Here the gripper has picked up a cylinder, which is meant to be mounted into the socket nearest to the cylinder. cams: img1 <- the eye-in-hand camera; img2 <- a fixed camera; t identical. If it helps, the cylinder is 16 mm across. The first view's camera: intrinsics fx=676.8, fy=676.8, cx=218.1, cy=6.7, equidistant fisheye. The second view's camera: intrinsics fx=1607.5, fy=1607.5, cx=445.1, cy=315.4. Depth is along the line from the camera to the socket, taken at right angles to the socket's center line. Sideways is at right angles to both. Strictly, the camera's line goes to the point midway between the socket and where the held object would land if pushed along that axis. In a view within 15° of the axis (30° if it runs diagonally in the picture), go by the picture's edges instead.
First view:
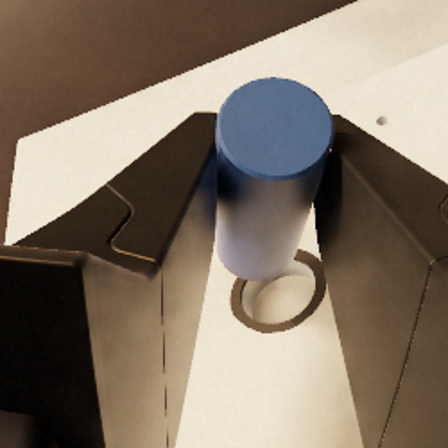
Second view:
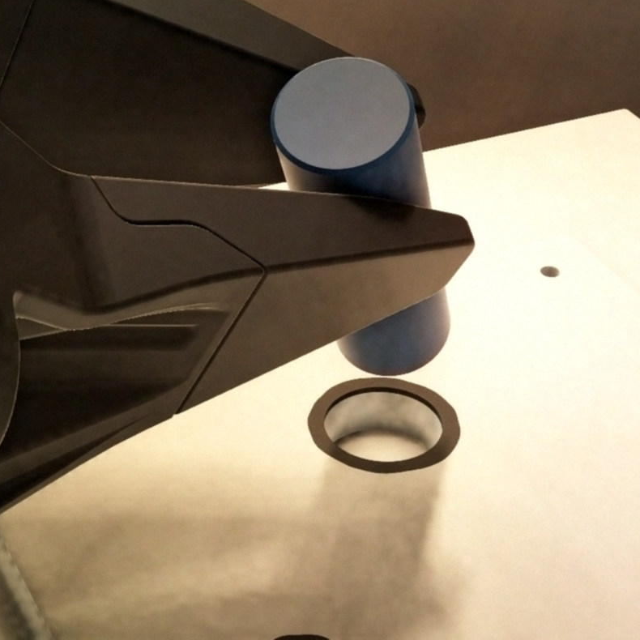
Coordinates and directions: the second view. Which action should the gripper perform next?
Tilt the cylinder's rear end 9 degrees right and 27 degrees away from the camera, pivoting on its leading end. Shift the cylinder 1.5 mm away from the camera. Then slide it straight in.
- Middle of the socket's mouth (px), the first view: [277, 289]
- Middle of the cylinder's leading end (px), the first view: [256, 243]
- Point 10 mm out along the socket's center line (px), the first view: [262, 265]
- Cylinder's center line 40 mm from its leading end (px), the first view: [271, 155]
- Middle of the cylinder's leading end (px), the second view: [392, 325]
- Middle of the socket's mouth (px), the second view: [383, 423]
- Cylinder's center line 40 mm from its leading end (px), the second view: [352, 159]
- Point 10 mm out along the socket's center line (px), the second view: [387, 367]
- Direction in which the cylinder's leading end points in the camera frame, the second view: [0.09, 0.48, 0.87]
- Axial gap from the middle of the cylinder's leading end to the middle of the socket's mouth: 18.3 mm
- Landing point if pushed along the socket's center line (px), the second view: [384, 429]
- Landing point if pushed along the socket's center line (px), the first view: [284, 289]

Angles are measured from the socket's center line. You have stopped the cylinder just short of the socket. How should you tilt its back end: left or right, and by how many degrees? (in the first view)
Left, 12°

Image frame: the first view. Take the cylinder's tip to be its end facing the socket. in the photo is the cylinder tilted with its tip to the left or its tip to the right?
left

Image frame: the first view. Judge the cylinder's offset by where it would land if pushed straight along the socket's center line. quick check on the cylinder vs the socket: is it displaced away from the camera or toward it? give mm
toward the camera, 0.9 mm

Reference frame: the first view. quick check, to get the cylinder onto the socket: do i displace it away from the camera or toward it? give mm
away from the camera, 0.9 mm
